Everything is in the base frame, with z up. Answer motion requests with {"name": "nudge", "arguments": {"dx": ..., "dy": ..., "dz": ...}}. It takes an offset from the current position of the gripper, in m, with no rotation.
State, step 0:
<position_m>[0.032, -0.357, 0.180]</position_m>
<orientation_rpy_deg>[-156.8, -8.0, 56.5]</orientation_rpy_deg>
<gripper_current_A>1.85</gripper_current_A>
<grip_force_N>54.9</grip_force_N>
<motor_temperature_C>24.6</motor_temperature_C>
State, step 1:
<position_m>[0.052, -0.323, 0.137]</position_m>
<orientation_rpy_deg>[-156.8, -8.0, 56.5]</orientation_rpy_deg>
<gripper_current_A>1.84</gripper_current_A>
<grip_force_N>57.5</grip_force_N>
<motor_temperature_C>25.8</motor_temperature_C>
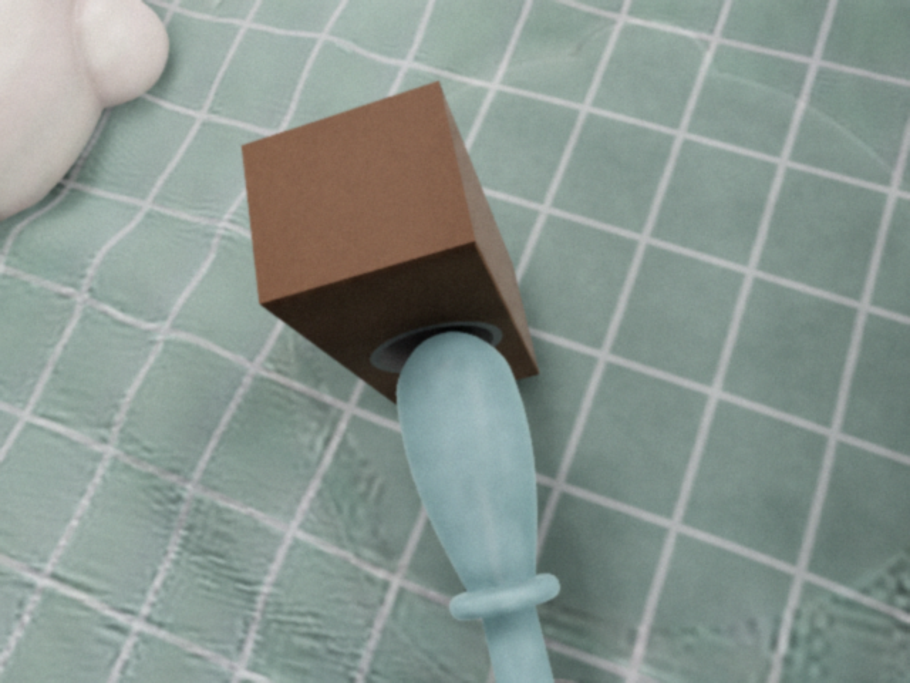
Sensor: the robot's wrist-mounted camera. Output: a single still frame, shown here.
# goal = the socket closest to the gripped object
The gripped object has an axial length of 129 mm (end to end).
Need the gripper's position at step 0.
[0.032, -0.357, 0.180]
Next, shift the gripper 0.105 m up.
{"name": "nudge", "arguments": {"dx": 0.000, "dy": 0.000, "dz": 0.105}}
